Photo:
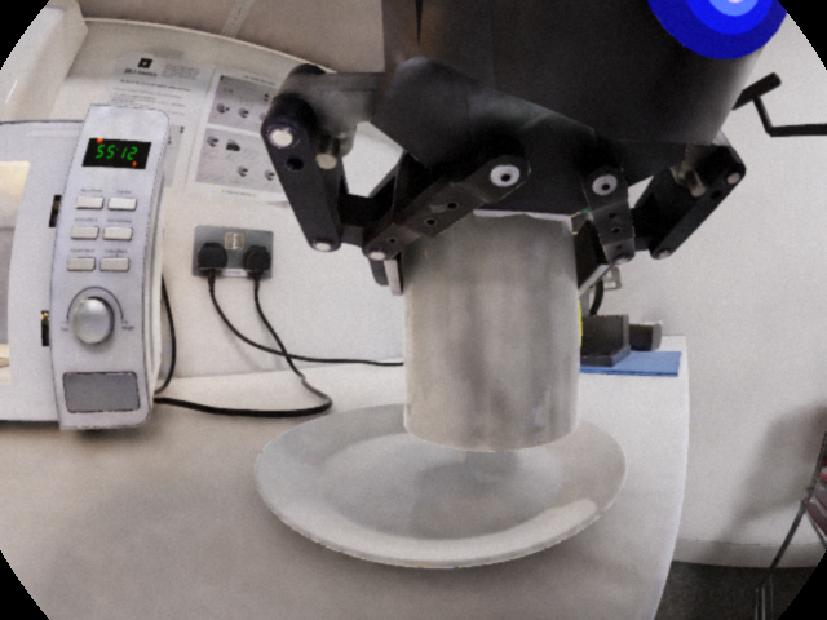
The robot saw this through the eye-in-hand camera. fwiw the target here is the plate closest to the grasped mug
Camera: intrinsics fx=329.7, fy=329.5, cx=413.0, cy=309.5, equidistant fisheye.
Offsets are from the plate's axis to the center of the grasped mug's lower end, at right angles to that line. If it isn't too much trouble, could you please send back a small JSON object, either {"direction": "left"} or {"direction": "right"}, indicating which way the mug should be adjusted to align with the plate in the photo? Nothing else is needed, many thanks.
{"direction": "left"}

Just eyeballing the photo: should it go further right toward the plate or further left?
It should go further left.

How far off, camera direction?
13 mm too close to the camera.

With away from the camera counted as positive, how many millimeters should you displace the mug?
13 mm

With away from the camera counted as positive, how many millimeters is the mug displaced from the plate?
-13 mm

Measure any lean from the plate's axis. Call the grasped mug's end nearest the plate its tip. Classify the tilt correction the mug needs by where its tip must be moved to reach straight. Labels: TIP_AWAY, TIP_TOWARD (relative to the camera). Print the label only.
TIP_AWAY
